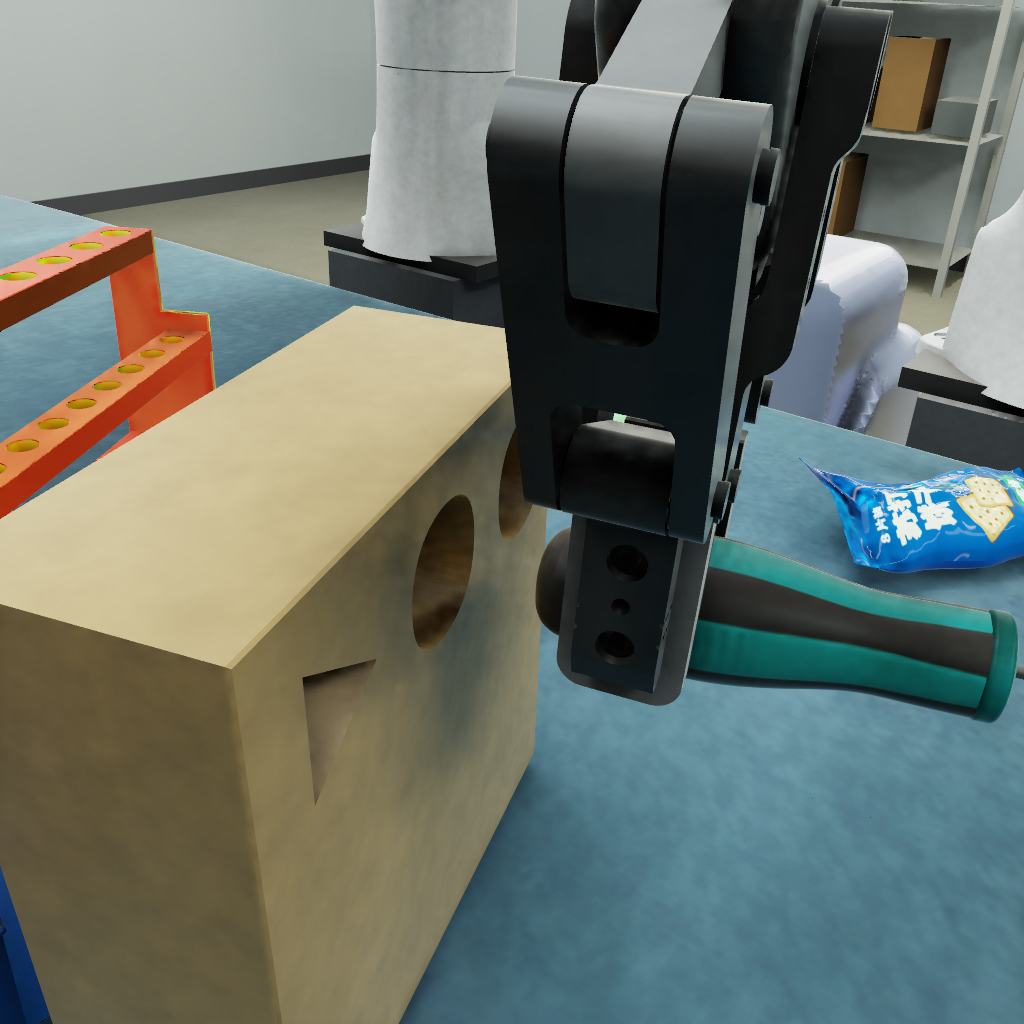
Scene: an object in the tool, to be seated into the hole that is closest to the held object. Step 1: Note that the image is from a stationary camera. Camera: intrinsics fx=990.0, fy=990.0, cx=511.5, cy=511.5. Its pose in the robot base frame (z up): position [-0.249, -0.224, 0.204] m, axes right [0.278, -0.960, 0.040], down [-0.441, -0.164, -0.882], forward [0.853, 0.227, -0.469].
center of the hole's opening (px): (445, 572)
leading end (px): (543, 574)
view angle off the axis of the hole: 70 degrees
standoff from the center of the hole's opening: 18 mm
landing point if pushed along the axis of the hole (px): (456, 554)
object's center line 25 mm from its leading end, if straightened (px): (673, 603)

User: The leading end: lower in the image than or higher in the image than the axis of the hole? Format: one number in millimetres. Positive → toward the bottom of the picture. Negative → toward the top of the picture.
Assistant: -4

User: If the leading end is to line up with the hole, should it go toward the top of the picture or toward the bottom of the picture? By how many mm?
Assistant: 4 mm down

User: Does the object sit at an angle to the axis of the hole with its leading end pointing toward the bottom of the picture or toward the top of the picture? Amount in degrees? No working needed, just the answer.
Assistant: 1 degree down

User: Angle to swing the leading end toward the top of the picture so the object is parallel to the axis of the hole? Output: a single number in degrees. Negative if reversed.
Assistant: 1

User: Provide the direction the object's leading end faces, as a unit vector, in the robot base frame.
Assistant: [0.04, 1.00, 0.00]

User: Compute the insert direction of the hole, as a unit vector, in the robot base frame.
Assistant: [0.07, 1.00, 0.00]

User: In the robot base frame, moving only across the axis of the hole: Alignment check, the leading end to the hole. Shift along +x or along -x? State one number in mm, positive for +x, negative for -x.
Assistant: -6

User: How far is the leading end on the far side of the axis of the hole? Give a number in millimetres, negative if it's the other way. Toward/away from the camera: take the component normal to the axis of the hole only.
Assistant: 4

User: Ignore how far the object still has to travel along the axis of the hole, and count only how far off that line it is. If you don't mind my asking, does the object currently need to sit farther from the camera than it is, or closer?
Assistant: closer

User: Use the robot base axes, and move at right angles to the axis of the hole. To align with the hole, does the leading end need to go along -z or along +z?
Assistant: -z

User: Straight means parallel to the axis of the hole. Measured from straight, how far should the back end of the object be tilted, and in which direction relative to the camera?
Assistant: 2°, toward the camera

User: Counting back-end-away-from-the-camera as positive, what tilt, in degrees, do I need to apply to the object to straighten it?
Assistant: -2 degrees
